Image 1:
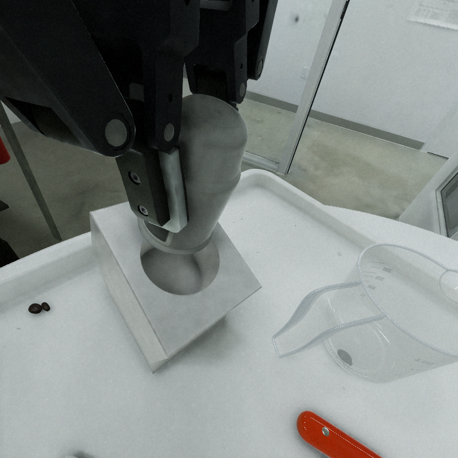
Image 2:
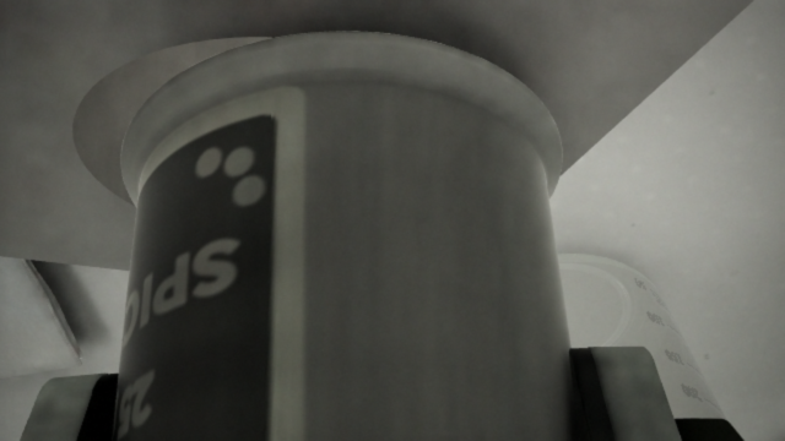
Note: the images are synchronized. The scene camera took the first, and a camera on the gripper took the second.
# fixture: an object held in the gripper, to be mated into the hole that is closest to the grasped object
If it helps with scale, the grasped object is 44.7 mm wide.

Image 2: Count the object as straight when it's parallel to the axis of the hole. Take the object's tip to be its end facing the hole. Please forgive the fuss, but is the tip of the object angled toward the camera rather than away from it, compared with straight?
No

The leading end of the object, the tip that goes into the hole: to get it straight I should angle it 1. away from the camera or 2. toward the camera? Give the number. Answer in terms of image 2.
2

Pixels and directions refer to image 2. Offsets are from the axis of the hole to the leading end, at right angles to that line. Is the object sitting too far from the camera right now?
No
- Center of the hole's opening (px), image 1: (182,255)
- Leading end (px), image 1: (177,223)
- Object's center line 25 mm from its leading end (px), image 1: (186,195)
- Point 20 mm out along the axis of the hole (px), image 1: (192,240)
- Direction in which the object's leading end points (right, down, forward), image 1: [-0.36, 0.55, 0.76]
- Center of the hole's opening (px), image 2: (277,158)
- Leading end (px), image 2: (344,165)
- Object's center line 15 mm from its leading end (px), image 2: (347,294)
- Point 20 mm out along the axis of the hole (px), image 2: (271,310)
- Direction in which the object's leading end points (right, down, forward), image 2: [-0.04, -0.86, 0.51]
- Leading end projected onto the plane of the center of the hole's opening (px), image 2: (344,90)
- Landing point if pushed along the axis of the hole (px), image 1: (173,230)

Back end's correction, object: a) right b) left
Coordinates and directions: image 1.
a

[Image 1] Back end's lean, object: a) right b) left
b
